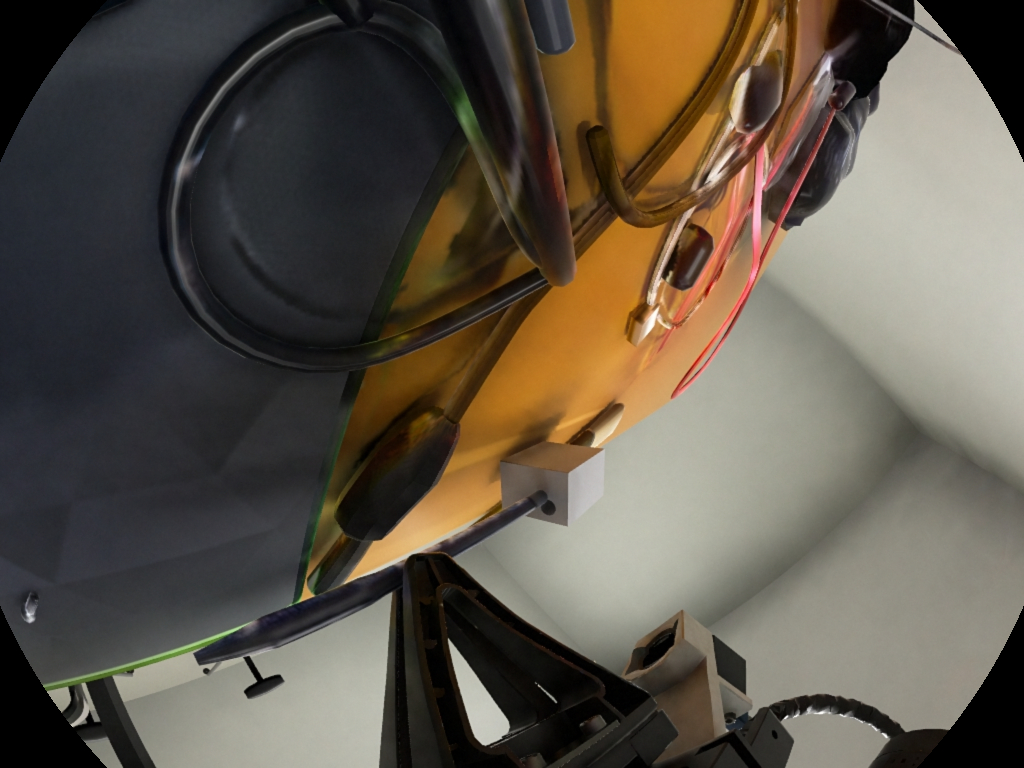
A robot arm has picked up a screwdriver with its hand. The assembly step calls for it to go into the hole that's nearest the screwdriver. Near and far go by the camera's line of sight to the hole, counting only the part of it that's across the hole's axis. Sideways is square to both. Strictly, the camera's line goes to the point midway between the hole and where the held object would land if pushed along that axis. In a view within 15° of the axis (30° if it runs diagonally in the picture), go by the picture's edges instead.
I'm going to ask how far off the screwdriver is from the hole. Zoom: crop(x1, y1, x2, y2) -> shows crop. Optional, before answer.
crop(480, 420, 580, 520)
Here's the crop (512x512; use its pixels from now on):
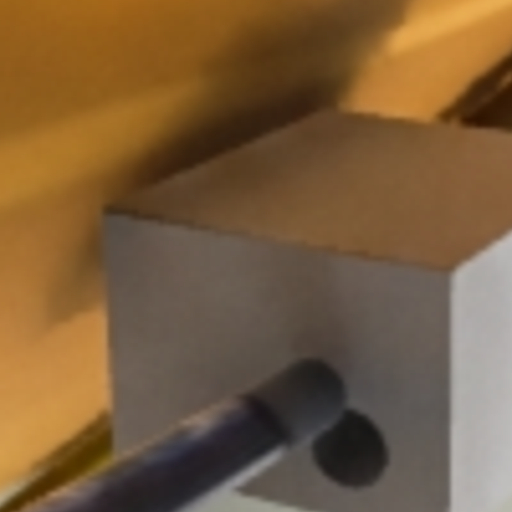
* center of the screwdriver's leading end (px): [312, 393]
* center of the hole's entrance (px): [347, 448]
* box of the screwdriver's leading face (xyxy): [278, 357, 346, 429]
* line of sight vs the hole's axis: 38°
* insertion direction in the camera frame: [0.58, -0.11, 0.81]
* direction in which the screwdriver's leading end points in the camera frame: [0.51, -0.02, 0.86]
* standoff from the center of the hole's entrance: 2 mm
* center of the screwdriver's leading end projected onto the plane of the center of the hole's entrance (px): [324, 385]

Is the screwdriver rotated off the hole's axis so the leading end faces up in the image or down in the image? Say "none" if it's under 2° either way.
none

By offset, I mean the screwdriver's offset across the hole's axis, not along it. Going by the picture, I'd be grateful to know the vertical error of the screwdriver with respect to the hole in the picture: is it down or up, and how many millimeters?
Up, 6 mm

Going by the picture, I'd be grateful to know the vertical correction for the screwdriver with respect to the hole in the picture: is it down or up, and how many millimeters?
Down, 6 mm

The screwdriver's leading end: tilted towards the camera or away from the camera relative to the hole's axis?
away

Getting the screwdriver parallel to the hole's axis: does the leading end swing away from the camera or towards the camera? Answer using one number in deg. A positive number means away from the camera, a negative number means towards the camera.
-7
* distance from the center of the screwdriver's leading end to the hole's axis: 7 mm
